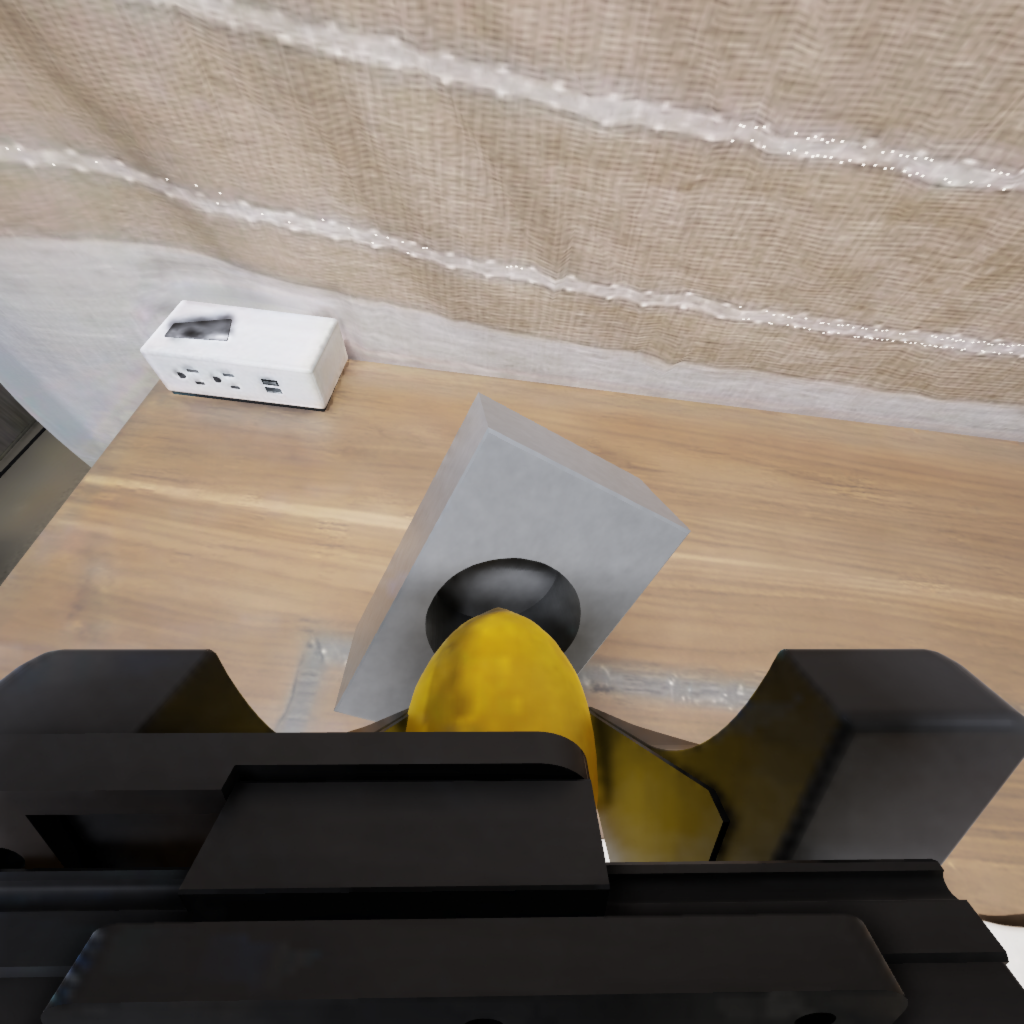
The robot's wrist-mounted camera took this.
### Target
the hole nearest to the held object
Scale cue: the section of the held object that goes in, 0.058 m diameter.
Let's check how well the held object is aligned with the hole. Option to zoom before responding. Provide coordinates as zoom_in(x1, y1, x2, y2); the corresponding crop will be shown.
zoom_in(280, 450, 670, 840)
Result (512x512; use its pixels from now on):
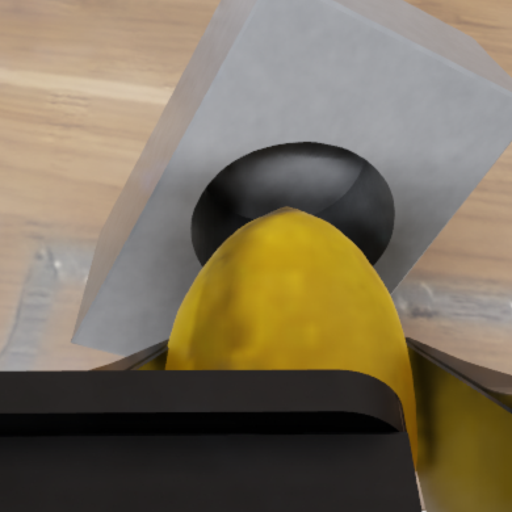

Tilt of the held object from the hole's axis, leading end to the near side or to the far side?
near side

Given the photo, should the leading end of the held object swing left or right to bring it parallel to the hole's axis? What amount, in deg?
8° left

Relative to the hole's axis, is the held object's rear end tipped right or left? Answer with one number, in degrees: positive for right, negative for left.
-8

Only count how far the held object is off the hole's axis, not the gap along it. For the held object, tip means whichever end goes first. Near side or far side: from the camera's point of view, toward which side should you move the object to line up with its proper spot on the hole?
Far side

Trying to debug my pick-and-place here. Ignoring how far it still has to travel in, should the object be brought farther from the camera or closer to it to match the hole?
Farther
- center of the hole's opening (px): (295, 228)
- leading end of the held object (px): (286, 207)
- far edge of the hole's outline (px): (306, 301)
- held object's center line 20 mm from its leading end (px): (286, 276)
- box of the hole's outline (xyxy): [191, 142, 394, 303]
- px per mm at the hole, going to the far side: 2.6
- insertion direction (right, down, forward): [-0.12, -0.45, 0.89]
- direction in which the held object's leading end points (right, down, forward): [-0.02, -0.76, 0.64]
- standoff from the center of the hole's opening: 2.7 mm
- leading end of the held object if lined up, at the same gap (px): (296, 234)
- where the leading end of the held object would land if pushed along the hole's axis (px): (285, 202)
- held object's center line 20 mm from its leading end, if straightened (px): (294, 257)
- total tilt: 24°
